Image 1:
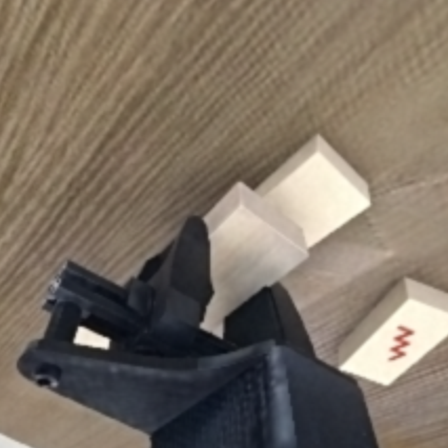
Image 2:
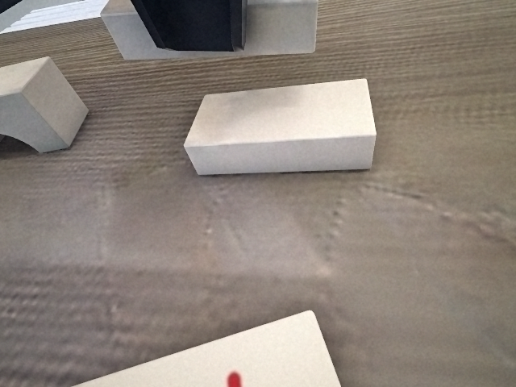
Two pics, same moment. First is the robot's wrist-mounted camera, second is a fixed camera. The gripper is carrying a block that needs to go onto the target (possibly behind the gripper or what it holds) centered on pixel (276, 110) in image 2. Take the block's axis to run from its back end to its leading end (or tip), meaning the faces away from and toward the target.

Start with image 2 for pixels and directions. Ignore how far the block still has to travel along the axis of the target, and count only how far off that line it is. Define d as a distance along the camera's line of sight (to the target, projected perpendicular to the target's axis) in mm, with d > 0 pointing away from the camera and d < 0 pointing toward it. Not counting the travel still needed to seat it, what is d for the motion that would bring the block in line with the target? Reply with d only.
-21
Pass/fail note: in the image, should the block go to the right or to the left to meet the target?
To the right
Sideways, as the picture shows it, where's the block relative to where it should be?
Too far left
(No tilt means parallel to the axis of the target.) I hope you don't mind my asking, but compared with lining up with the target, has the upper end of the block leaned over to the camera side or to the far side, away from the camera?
Camera side
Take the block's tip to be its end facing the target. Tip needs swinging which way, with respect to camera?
Toward the camera.
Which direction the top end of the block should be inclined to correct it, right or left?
It should be inclined to the left.
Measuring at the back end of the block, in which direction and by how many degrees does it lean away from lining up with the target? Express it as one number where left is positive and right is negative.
-3°
